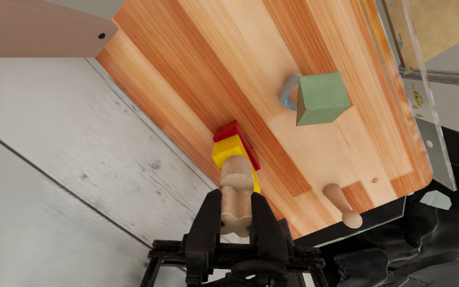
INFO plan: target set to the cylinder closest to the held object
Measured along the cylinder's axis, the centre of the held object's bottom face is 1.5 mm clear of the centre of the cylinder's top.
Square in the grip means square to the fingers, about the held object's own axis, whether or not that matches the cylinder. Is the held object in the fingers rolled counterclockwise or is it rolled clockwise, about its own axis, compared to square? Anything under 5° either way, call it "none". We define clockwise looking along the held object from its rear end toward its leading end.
clockwise
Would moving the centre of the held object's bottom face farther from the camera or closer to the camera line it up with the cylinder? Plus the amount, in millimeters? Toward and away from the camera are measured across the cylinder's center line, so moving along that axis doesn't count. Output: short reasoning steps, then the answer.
Leading end at (235, 198), cylinder at (237, 187)
Gap along the axis ≈ 1.5 mm
Pushed straight on, it lands at (235, 197)
Its miss has a component of 9.8 px farther from the camera
Scale that way ≈ 0.92 px/mm
Offset = 9.8 / 0.92 = 10.7 mm
Final answer: closer, 10.7 mm
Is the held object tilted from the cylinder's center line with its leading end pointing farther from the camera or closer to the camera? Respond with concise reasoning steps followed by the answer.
Leading end at (235, 198)
20 mm back along its center line: (235, 220)
If it were straight, that would be at (234, 218)
The difference has a component of 1.5 px farther from the camera
At about 0.94 px/mm, that's 1.5 / 0.94 = 1.6 mm
Its rear end leans asin(1.6 / 20) = 5° that way, so its leading end points closer to the camera
Final answer: closer
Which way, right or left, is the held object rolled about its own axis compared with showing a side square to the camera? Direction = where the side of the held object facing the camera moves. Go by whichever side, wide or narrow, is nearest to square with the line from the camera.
right
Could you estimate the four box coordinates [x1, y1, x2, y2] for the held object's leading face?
[217, 185, 253, 210]
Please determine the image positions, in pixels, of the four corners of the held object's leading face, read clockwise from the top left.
(222, 185), (253, 189), (246, 210), (217, 206)
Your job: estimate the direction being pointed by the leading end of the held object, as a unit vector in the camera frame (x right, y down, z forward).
[0.02, -0.52, 0.85]
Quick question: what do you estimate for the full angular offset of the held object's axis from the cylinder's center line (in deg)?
5°
